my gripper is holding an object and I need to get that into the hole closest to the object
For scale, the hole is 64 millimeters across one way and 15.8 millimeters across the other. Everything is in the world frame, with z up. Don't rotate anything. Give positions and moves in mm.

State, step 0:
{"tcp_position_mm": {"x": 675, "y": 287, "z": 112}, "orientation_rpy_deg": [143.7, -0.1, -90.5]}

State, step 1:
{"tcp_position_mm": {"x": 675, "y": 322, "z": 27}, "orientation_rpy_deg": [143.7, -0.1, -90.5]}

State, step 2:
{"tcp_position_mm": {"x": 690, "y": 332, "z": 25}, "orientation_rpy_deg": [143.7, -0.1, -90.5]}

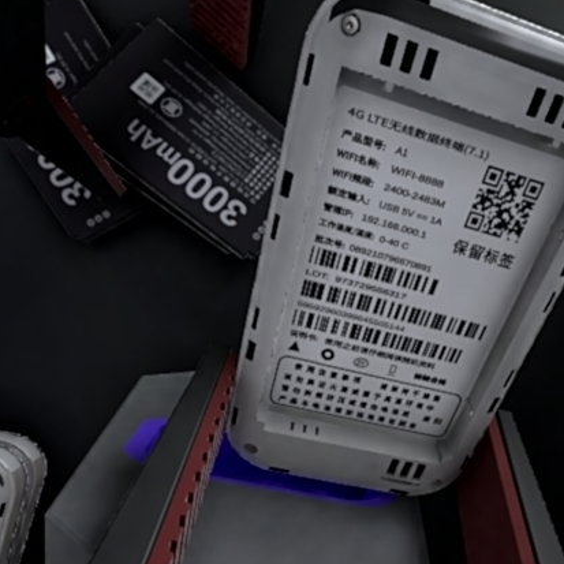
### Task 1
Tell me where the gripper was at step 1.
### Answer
{"x": 675, "y": 322, "z": 27}
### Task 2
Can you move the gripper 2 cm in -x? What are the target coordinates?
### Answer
{"x": 670, "y": 332, "z": 25}
